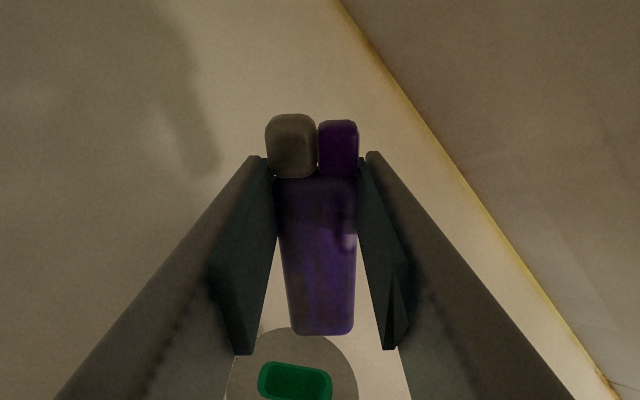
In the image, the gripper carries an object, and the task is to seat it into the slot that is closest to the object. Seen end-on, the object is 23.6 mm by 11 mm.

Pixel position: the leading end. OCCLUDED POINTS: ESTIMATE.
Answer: [322, 327]

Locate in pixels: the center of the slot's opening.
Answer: [295, 383]

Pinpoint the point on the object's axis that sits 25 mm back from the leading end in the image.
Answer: [320, 280]

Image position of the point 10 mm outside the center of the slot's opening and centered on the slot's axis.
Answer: [300, 367]

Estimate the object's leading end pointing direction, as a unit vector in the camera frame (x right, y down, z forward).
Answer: [0.04, 0.86, 0.51]

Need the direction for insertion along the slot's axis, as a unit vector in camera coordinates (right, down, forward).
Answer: [-0.22, 0.88, 0.42]

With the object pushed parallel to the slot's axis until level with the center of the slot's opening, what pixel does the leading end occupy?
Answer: [310, 365]

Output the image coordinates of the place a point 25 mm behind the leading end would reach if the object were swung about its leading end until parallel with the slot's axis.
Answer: [338, 277]

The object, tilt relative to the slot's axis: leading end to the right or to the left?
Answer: Right

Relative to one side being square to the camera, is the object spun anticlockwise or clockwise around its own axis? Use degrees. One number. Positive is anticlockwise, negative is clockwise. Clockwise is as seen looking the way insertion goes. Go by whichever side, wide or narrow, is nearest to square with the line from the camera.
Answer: -2

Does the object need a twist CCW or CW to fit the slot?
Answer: It needs a 3° twist CW.

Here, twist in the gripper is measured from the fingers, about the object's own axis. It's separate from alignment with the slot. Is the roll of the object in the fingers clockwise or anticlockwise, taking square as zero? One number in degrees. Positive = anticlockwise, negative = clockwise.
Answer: 0

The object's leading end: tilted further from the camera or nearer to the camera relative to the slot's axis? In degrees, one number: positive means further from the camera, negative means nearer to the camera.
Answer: +8

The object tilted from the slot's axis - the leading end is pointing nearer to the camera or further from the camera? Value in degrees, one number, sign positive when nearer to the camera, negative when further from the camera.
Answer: -8

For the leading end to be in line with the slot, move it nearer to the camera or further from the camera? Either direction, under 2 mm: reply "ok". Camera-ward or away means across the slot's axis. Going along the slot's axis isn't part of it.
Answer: Nearer

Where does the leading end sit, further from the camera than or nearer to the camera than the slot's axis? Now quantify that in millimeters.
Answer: Further, 9 mm
